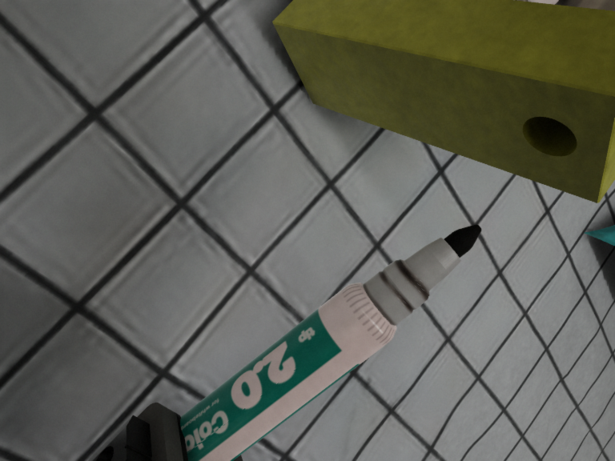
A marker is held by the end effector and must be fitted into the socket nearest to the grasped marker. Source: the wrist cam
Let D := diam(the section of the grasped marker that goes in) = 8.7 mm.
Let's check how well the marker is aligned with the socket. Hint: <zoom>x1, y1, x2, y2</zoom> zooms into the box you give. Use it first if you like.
<zoom>345, 110, 615, 380</zoom>
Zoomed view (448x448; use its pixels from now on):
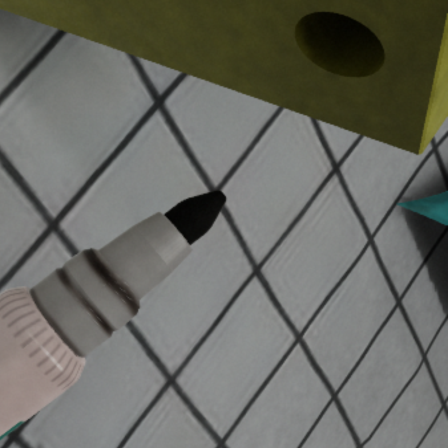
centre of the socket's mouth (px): [338, 45]
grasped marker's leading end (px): [223, 193]
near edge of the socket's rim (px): [356, 20]
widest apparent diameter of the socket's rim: 95 px
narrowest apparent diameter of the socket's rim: 58 px
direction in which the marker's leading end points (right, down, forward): [0.76, -0.63, -0.14]
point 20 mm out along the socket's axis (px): [259, 151]
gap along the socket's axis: 27.0 mm
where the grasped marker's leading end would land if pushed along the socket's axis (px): [328, 51]
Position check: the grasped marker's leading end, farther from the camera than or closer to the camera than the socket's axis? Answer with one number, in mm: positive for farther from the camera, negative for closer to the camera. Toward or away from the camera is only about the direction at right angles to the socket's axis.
+2.2
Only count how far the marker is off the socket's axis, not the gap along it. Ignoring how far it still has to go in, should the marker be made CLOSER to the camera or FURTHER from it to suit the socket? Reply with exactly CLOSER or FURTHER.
CLOSER
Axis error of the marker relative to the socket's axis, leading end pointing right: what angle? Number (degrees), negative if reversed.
+15.7
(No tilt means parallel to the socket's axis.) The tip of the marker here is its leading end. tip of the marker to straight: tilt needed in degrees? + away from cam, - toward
+15.9°
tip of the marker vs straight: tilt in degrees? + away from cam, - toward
-15.9°
